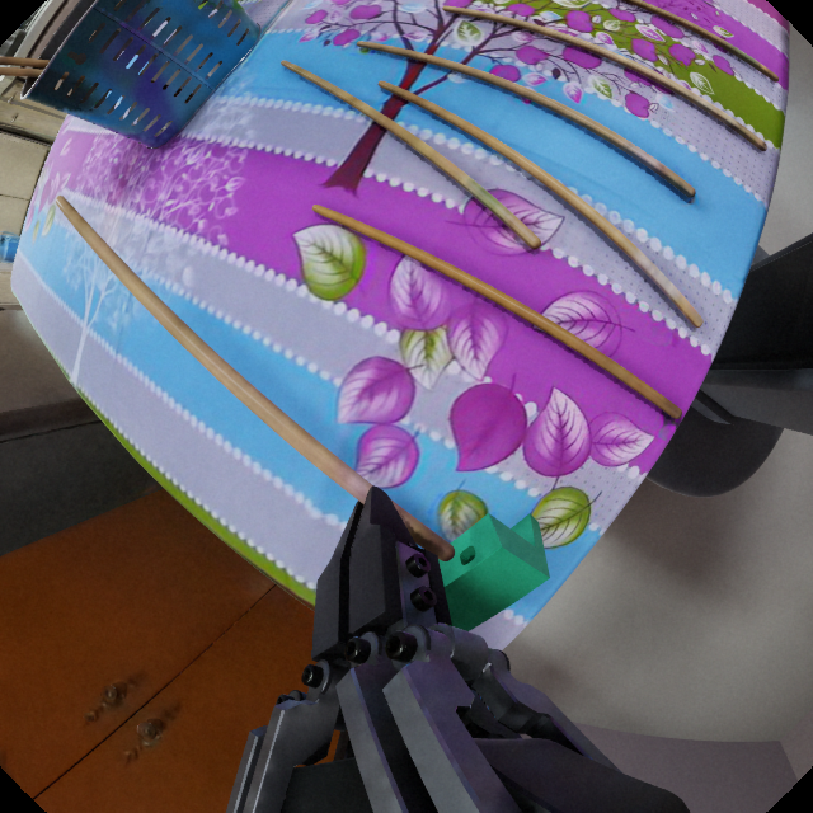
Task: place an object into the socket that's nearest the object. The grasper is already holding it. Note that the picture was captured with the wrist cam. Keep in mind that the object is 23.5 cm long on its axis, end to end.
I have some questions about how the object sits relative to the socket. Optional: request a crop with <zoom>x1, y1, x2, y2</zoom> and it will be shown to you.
<zoom>400, 490, 530, 620</zoom>
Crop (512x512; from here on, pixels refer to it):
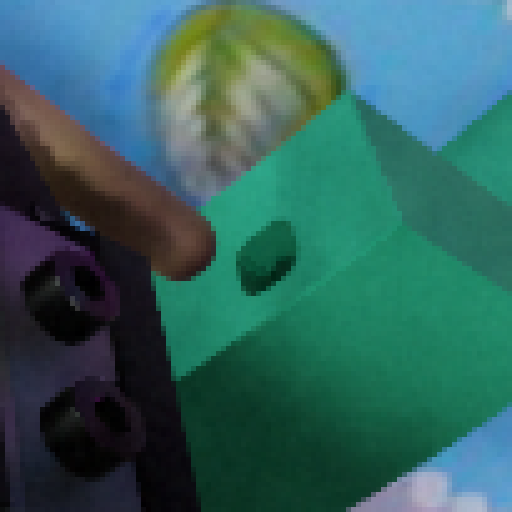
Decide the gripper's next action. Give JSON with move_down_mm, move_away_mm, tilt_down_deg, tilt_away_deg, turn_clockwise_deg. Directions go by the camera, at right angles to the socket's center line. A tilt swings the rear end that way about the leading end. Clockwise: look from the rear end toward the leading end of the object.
{"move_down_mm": -3.4, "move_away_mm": 2.2, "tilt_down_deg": 4, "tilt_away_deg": -11, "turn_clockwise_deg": 0}
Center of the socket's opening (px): (266, 257)
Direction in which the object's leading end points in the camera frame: [0.75, 0.64, 0.13]
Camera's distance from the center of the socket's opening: 15.0 cm
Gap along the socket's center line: 8.3 mm
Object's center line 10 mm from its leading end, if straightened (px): (130, 217)
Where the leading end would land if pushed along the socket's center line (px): (260, 294)
